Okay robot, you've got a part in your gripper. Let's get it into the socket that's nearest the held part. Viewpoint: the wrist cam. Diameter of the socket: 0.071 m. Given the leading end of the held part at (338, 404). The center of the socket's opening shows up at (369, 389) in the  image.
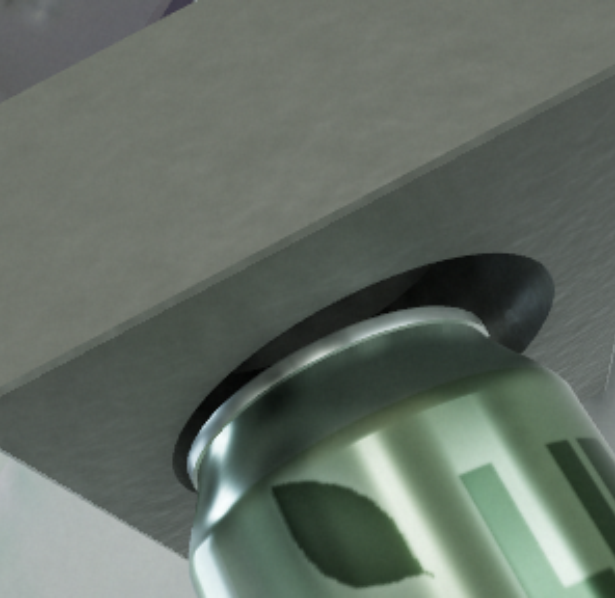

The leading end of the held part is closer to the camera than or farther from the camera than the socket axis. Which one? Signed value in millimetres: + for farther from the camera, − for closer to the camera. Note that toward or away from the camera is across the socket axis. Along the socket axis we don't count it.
-6.1
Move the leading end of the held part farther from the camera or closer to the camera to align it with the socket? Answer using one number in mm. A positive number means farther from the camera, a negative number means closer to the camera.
+6.1
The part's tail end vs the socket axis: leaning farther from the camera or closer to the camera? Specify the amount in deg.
farther, 0.2°
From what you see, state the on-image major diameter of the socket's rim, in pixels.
424 px
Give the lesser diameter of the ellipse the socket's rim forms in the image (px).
157 px
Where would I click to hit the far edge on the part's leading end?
(364, 448)
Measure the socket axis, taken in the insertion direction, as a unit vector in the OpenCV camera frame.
[-0.41, -0.78, 0.47]
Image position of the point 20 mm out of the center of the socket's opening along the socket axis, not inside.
(425, 492)
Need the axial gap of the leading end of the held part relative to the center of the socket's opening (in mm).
2.1 mm
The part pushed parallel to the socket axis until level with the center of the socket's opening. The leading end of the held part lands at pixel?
(333, 393)
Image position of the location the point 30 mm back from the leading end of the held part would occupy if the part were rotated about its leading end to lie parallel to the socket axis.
(426, 571)
